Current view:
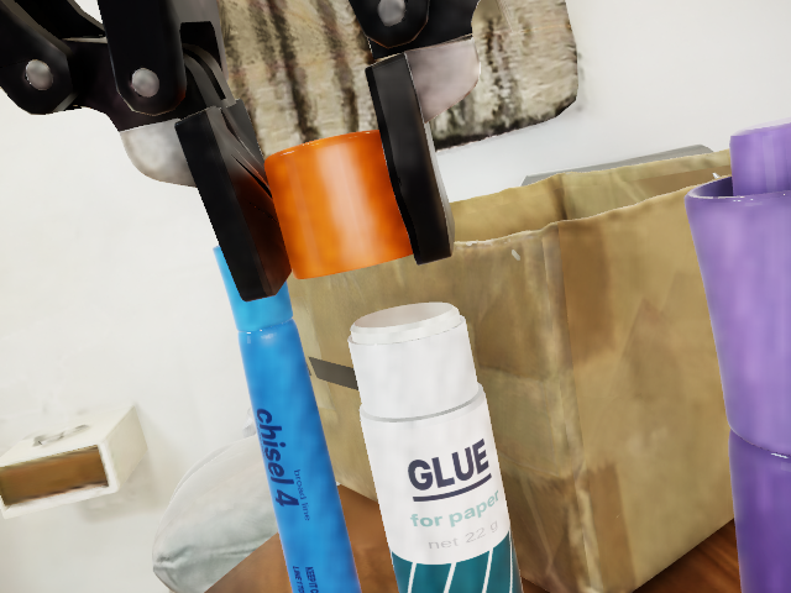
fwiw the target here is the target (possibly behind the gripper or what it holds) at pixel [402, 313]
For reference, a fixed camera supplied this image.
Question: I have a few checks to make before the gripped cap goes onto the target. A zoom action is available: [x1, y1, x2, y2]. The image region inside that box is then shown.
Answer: [210, 90, 540, 420]
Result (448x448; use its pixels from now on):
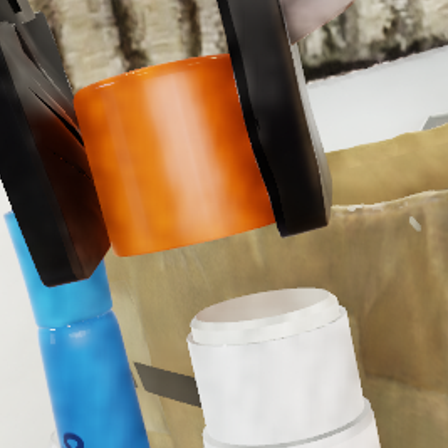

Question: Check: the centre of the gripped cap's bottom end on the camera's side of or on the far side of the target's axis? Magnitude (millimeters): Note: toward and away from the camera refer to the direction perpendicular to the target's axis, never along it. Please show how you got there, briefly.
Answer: Bottom at (201, 235), target at (260, 303)
Gap along the axis ≈ 11.7 mm
Pushed straight on, it lands at (216, 309)
Its miss has a component of 3.6 px away from the camera
Scale that way ≈ 1.2 px/mm
Offset = 3.6 / 1.2 = 3.0 mm
Answer: 3.0 mm to the far side

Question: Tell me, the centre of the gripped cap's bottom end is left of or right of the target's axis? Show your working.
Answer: Bottom at (201, 235), target at (260, 303)
Gap along the axis ≈ 11.7 mm
Pushed straight on, it lands at (216, 309)
Its miss has a component of 44.0 px left
Scale that way ≈ 6.47 px/mm
Offset = 44.0 / 6.47 = 6.8 mm
Answer: left

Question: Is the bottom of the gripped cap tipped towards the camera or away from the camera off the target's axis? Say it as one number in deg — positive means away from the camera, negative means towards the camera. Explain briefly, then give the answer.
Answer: If it were straight, the gripped cap would be seen about 84° from end-on
It's seen about 86° from end-on
Its rear end leans 86 - 84 = 2° away from the camera, so its bottom points towards the camera
Answer: -2

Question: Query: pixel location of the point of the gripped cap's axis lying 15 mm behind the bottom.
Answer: (179, 139)

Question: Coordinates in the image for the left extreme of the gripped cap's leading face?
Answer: (113, 256)

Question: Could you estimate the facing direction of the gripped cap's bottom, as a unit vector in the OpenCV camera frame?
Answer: [0.22, 0.97, 0.13]

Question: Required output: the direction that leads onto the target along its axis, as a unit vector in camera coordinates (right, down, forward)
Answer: [0.19, 0.97, 0.16]

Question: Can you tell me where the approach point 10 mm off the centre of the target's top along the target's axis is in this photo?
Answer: (248, 240)

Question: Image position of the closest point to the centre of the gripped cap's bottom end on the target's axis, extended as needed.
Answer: (245, 229)

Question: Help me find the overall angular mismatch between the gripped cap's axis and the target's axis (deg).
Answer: 2
